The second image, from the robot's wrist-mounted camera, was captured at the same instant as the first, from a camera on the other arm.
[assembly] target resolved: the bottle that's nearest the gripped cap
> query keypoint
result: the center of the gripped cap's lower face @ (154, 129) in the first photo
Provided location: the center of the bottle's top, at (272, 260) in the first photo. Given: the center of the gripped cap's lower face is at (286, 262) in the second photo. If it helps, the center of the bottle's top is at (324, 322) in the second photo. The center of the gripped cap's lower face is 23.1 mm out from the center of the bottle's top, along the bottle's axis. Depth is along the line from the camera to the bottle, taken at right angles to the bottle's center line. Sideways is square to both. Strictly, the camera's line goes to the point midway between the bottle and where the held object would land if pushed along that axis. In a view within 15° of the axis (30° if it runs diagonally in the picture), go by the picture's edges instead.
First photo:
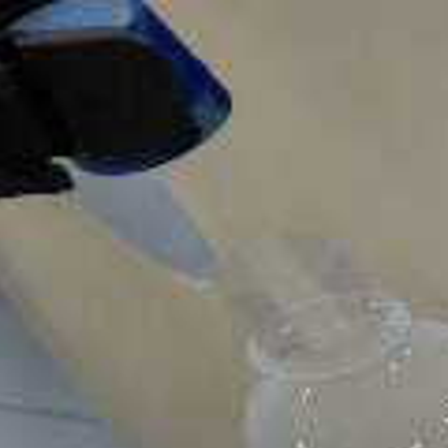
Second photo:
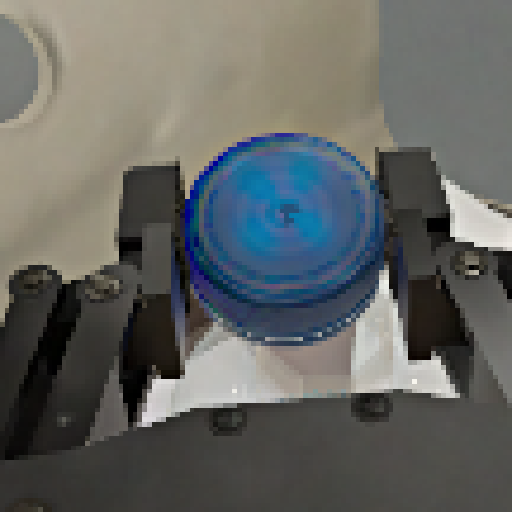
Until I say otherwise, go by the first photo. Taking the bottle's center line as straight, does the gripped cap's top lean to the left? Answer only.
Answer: Yes
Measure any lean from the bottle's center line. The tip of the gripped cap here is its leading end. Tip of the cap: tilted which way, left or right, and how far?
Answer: 7.4° to the right
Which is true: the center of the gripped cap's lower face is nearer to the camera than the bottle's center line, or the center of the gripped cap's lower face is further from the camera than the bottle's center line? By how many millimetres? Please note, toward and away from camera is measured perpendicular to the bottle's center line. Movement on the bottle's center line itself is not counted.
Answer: Further, 7 mm
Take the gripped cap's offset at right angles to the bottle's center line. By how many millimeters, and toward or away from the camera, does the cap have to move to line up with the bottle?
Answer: 7 mm toward the camera.
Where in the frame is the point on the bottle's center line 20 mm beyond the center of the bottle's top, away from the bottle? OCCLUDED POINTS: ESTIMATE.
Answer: (189, 156)
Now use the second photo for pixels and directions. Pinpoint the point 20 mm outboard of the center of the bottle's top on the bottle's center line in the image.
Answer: (325, 262)
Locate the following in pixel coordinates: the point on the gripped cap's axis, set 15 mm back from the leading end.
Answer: (284, 219)
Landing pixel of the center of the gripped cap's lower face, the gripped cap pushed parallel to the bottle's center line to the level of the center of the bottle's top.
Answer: (288, 332)
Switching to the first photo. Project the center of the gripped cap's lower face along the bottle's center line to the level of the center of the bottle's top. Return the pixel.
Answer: (252, 251)
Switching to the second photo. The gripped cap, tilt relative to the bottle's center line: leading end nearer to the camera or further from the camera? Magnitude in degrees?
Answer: Further, 7.4 deg
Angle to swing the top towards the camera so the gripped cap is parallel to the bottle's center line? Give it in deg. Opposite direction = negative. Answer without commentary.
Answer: -7.4
